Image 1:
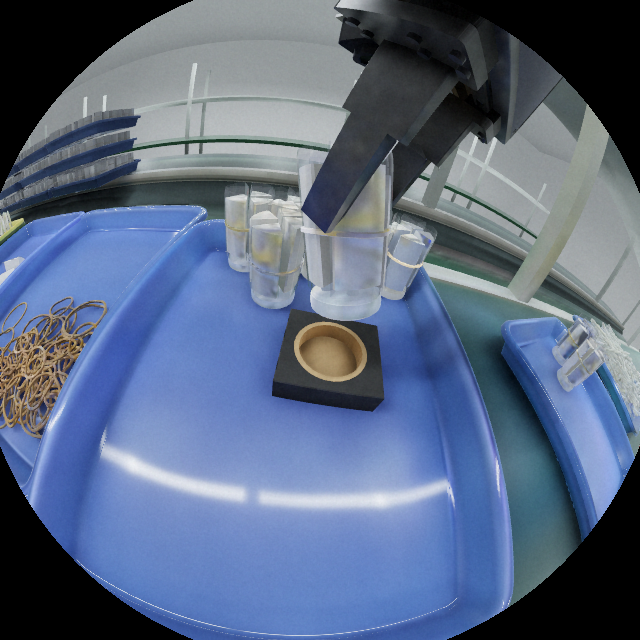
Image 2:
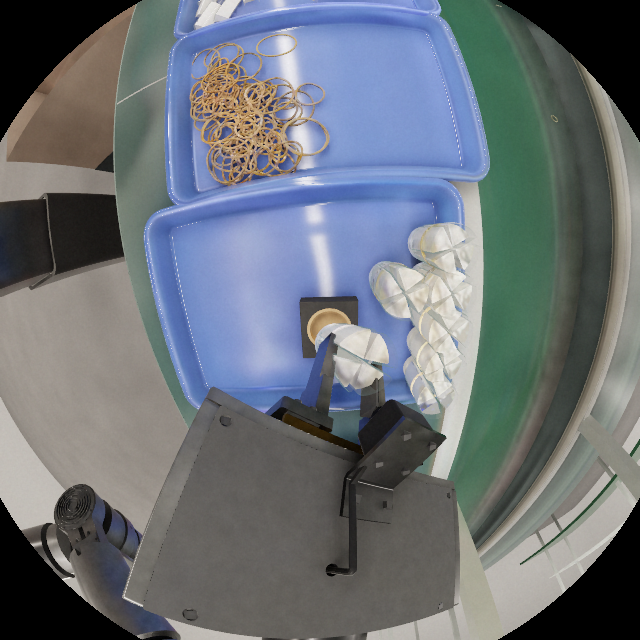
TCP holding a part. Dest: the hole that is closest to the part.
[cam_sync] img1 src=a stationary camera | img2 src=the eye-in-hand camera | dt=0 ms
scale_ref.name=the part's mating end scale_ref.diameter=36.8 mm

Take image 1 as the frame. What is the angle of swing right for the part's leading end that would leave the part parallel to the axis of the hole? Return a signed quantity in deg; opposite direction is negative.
-17
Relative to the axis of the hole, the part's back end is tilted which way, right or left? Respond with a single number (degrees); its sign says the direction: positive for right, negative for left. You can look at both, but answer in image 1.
-17
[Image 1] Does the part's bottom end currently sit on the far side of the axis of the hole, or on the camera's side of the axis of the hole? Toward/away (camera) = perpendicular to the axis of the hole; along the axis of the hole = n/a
Far side
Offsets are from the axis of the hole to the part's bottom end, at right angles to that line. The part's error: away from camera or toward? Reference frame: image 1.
Away from the camera.
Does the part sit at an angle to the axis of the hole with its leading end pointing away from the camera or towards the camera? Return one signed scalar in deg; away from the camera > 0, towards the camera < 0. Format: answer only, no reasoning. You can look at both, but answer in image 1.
-11
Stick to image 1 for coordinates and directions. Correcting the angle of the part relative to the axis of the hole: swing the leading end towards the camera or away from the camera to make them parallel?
Away
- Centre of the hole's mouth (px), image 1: (331, 348)
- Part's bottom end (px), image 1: (345, 304)
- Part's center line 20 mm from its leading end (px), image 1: (345, 268)
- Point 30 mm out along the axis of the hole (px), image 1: (344, 313)
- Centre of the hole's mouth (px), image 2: (329, 329)
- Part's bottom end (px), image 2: (334, 343)
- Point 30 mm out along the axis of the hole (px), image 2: (330, 342)
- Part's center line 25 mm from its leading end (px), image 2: (342, 348)
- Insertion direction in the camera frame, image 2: [0.01, -0.34, 0.94]
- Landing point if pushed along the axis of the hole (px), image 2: (333, 329)
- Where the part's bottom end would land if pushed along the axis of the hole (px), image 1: (331, 344)
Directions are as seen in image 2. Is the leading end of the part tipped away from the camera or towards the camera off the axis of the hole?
Away
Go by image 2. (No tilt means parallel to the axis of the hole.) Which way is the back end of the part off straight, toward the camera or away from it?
Toward the camera, by 14°.
